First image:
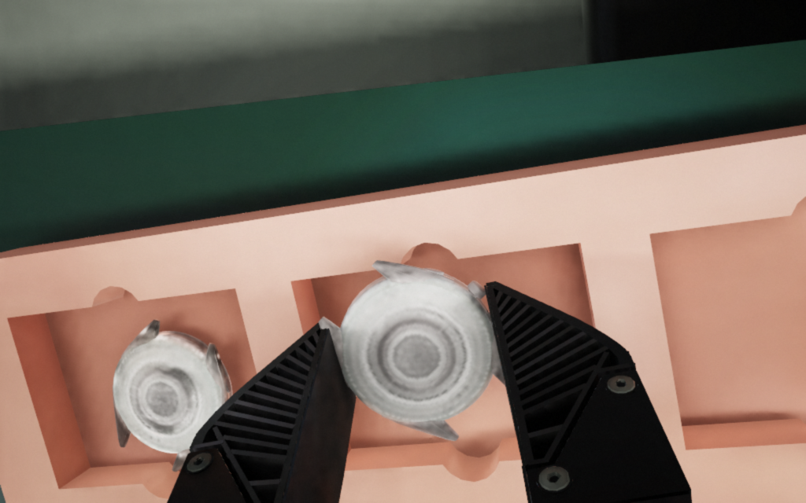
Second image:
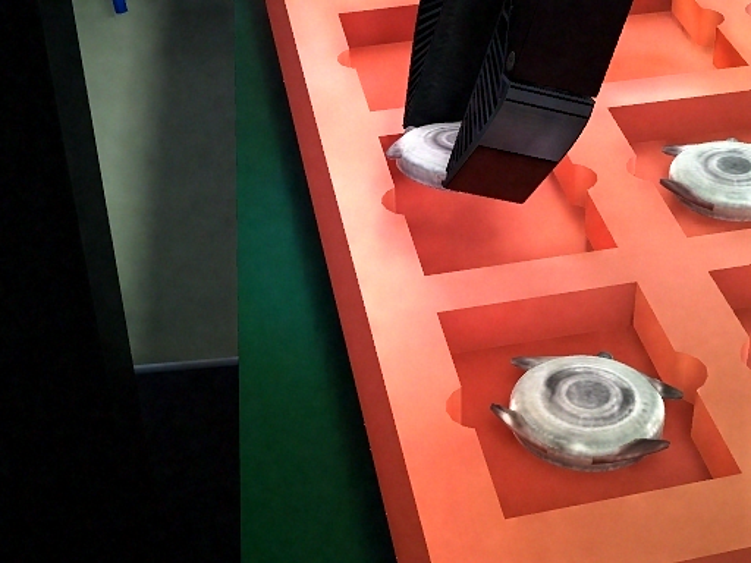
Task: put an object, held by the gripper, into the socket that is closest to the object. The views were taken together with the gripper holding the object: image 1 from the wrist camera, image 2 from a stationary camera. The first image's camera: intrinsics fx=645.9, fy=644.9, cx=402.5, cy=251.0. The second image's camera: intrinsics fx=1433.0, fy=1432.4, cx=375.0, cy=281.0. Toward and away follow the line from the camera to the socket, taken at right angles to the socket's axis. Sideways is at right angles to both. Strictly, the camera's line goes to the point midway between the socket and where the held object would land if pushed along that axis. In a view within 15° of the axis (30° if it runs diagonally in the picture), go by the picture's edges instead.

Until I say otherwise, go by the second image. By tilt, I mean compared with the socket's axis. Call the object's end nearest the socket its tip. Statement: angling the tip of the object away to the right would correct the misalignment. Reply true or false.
true
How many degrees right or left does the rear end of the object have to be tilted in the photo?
4.7° left.
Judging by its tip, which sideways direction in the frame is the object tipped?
Left
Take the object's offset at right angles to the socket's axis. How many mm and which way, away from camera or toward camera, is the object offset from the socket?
7.6 mm toward the camera.
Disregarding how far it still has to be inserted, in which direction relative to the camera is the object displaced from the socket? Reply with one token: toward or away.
toward
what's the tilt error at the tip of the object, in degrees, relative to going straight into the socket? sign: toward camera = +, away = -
+8.6°
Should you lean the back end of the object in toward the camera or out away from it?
toward
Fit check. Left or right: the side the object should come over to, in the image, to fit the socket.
Right
